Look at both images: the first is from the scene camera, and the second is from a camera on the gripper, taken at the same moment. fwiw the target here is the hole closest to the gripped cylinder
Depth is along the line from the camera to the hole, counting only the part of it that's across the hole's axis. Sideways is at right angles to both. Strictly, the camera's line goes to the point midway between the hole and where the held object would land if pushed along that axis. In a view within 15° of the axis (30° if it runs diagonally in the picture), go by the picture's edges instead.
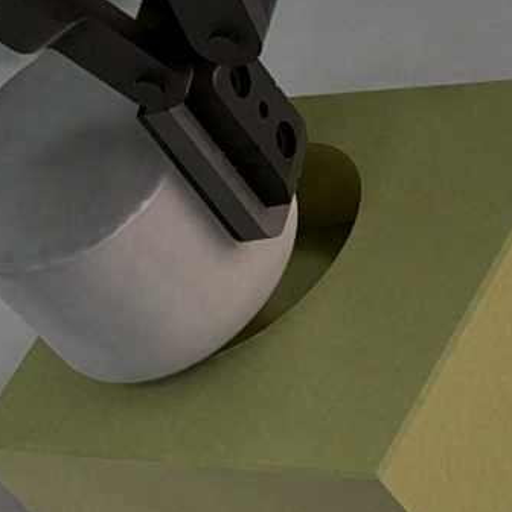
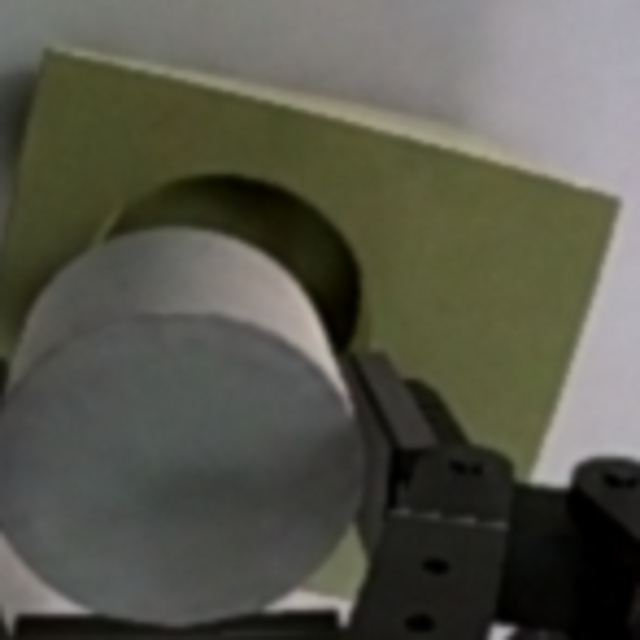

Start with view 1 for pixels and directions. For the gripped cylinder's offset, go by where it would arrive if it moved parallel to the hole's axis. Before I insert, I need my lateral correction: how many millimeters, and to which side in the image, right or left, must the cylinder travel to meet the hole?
10.5 mm, right
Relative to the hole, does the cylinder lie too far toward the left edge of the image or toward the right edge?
It lies too far toward the left edge.
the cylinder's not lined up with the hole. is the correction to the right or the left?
to the right
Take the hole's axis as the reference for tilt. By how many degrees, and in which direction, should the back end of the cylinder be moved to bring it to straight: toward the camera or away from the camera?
10°, away from the camera
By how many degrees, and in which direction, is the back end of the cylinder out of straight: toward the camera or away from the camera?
10°, toward the camera
